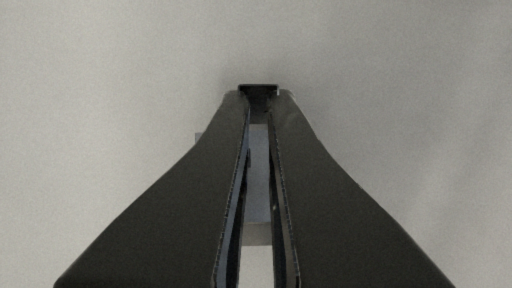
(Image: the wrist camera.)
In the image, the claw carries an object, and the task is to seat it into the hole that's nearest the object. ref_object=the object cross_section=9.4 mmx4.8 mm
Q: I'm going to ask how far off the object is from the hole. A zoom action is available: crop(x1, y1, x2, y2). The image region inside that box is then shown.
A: crop(190, 40, 350, 200)
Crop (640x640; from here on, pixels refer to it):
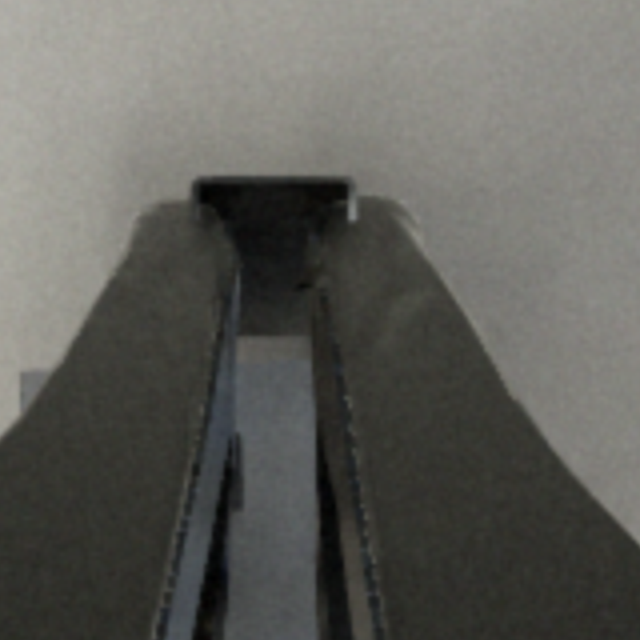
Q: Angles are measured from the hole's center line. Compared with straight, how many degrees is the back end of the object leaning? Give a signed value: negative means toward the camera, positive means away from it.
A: -8°
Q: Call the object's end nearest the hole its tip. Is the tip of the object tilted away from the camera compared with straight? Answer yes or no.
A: yes
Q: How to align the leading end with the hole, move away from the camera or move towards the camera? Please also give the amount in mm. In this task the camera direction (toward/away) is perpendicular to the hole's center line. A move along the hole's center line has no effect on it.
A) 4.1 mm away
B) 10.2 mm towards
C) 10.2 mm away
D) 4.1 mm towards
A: A
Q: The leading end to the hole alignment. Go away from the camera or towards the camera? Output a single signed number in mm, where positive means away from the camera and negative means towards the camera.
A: 4.1
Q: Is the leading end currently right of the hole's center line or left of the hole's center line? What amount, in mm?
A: 8.6 mm right
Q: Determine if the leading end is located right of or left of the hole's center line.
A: right
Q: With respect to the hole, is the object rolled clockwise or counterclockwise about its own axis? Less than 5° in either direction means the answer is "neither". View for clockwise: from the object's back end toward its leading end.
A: neither
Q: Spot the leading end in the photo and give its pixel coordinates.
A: (279, 364)
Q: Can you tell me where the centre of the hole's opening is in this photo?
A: (165, 472)
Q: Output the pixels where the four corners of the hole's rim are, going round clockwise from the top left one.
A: (88, 435), (241, 430), (243, 510), (86, 515)
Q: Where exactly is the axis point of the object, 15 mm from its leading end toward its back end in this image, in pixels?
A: (275, 261)
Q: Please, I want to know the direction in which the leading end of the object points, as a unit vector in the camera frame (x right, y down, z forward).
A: [0.02, 0.38, 0.92]
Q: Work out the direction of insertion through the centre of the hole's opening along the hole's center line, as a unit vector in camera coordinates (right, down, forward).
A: [0.04, 0.51, 0.86]
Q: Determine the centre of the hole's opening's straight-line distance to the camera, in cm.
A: 16.5 cm
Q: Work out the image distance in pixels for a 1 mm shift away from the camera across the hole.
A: 11.8
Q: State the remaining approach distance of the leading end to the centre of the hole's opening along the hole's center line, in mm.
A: 19.6 mm
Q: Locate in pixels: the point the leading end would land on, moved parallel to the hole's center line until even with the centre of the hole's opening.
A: (287, 509)
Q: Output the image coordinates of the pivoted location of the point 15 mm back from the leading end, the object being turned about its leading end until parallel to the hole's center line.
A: (271, 229)
